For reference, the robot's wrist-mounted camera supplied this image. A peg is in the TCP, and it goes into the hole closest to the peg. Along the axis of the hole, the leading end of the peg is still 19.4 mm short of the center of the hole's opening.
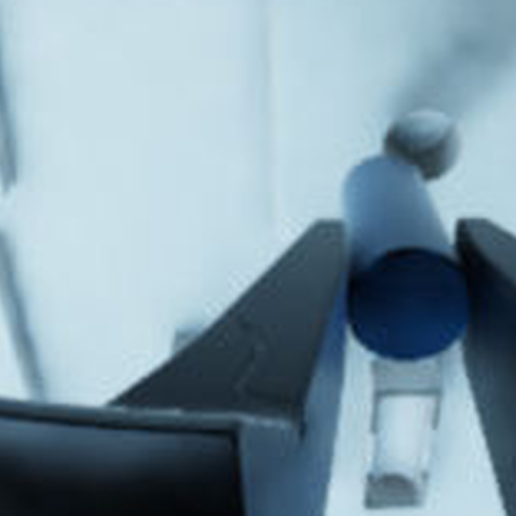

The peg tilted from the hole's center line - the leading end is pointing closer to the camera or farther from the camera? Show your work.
Leading end at (383,196)
30 mm back along its center line: (397,254)
If it were straight, that would be at (402,298)
The difference has a component of 40.3 px closer to the camera
At about 5.17 px/mm, that's 40.3 / 5.17 = 7.8 mm
Its tail end leans asin(7.8 / 30) = 15° that way, so its leading end points farther from the camera
Answer: farther
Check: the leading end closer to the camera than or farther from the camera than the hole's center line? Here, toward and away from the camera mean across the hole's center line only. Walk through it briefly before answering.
Leading end at (383,196), hole at (422,147)
Gap along the axis ≈ 19.4 mm
Pushed straight in, it lands at (374,147)
Its miss has a component of 12.3 px closer to the camera
Scale that way ≈ 4.2 px/mm
Offset = 12.3 / 4.2 = 2.9 mm
Answer: closer
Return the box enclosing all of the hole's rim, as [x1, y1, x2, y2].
[382, 111, 462, 182]
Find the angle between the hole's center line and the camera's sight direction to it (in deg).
29°
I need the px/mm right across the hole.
4.8
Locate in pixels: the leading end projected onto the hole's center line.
(437,196)
